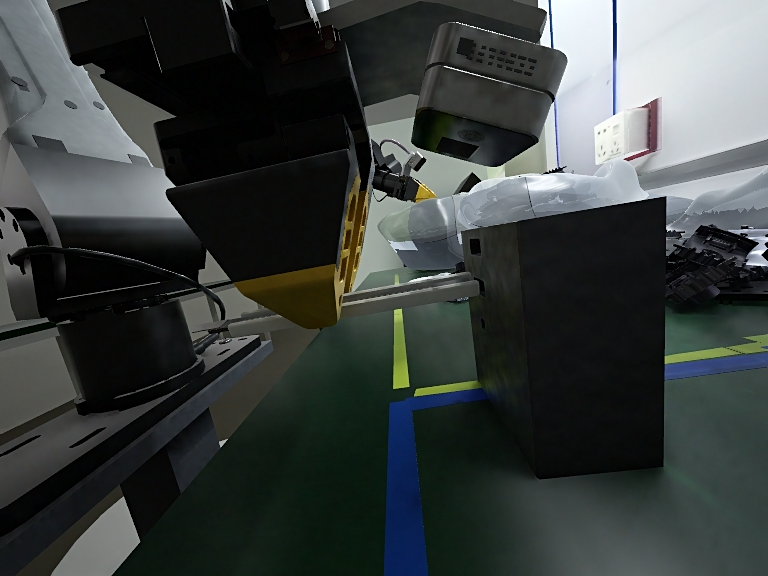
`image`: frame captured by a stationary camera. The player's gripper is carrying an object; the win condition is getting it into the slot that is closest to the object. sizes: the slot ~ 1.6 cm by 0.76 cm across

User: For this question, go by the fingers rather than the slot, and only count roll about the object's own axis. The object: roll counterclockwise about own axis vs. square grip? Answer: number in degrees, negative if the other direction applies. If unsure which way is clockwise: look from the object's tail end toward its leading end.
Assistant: -10
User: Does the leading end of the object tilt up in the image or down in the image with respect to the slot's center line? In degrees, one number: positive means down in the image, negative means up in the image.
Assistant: -1
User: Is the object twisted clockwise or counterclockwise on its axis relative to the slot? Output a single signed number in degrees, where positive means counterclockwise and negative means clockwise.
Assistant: -12
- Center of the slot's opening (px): (479,286)
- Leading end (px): (475,282)
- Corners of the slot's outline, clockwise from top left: (473,276), (483,281), (485,297), (474,291)
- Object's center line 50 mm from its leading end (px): (368,301)
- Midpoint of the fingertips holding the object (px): (329,319)
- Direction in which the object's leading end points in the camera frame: [0.98, -0.18, -0.08]
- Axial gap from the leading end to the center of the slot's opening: 2.8 mm
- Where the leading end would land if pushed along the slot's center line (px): (481,281)
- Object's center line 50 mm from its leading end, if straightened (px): (367,298)
